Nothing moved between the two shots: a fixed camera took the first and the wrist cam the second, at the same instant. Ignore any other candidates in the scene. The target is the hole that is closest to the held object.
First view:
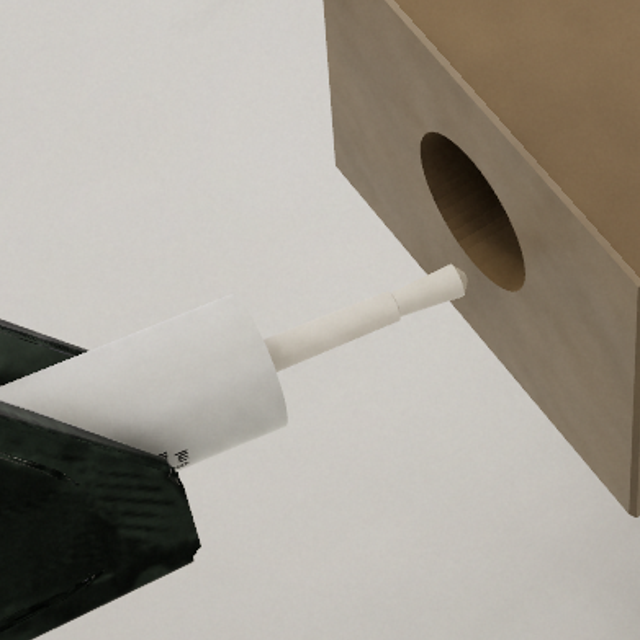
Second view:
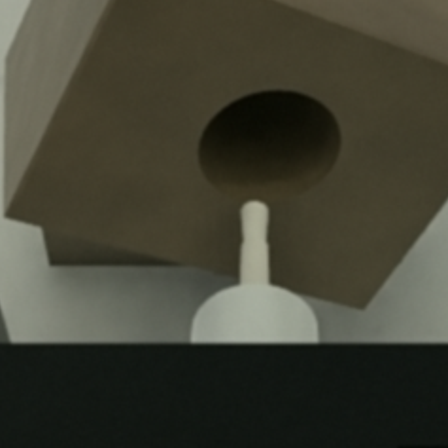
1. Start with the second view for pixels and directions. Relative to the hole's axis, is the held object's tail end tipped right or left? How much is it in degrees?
7° left
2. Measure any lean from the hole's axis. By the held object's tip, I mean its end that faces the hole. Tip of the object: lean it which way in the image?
Left
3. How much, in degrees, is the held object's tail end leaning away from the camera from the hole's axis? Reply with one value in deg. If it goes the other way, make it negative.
-6
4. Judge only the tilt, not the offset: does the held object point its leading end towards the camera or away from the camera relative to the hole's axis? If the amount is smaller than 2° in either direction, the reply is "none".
away
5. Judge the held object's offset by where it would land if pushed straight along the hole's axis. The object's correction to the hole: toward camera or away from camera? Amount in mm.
Toward camera, 8 mm.
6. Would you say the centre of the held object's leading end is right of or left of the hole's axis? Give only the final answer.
left
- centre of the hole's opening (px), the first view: (472, 212)
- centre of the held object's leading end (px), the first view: (465, 276)
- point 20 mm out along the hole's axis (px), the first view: (317, 302)
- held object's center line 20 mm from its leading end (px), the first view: (298, 344)
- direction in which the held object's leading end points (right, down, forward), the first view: [0.91, -0.35, 0.22]
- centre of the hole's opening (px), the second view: (270, 148)
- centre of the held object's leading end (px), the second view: (254, 207)
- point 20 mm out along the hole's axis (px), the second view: (293, 251)
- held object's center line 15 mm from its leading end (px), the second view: (254, 278)
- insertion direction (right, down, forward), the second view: [-0.17, -0.67, 0.72]
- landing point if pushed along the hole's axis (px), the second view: (252, 196)
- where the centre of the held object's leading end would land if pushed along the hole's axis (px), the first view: (481, 267)
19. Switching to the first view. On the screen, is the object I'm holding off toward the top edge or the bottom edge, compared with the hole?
bottom
